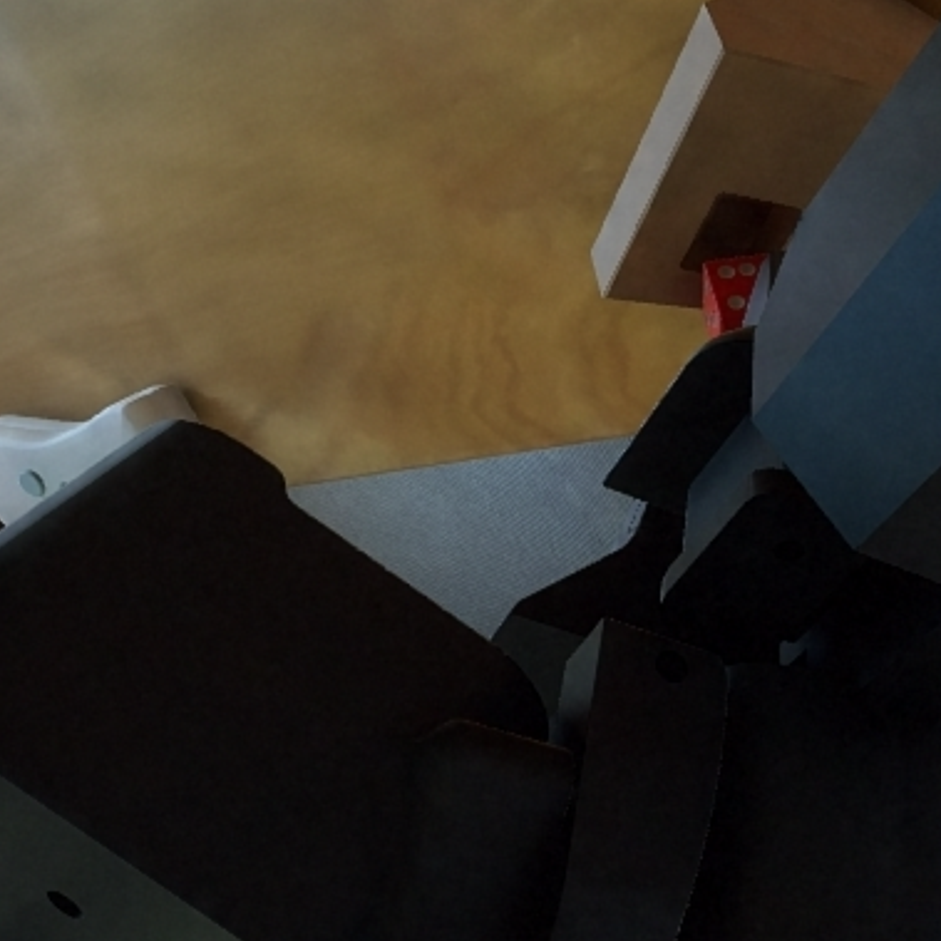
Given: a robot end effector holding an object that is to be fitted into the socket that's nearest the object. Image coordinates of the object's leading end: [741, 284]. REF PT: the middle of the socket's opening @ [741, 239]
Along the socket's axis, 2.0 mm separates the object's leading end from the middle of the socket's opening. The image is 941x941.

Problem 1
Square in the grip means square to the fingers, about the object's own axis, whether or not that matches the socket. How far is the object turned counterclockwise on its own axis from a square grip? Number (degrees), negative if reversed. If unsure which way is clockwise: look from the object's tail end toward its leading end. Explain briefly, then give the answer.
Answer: Across its leading end, its midline runs from [702, 290] to [779, 278]
Square in the fingers, that would run from [707, 276] to [774, 292]
So it's rolled about 29° counterclockwise
Answer: 29
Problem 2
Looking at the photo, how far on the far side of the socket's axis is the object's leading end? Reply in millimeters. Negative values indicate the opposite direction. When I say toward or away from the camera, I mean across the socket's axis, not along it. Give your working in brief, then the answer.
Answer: Leading end at [741, 284], socket at [741, 239]
Gap along the axis ≈ 2.0 mm
Pushed straight in, it lands at [738, 277]
Its miss has a component of 34.4 px to the far side
Scale that way ≈ 3.7 px/mm
Offset = 34.4 / 3.7 = 9.3 mm
Answer: 9.3
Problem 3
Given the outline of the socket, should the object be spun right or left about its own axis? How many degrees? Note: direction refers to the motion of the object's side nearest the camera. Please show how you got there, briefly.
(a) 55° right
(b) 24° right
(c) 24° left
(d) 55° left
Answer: Across its leading end, its midline runs from [702, 290] to [779, 278]
Matched to the socket, that would run from [705, 279] to [775, 290]
So it's rolled about 24° left
Answer: b
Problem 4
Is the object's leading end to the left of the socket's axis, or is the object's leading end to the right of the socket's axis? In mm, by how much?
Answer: Left, 2.9 mm
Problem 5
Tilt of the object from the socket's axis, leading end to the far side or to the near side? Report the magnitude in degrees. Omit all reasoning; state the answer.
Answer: Far side, 2°
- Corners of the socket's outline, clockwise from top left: [718, 191], [807, 207], [761, 282], [676, 270]
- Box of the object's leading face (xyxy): [702, 248, 782, 319]
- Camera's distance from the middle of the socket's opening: 18.6 cm
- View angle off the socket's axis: 47°
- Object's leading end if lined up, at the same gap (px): [744, 247]
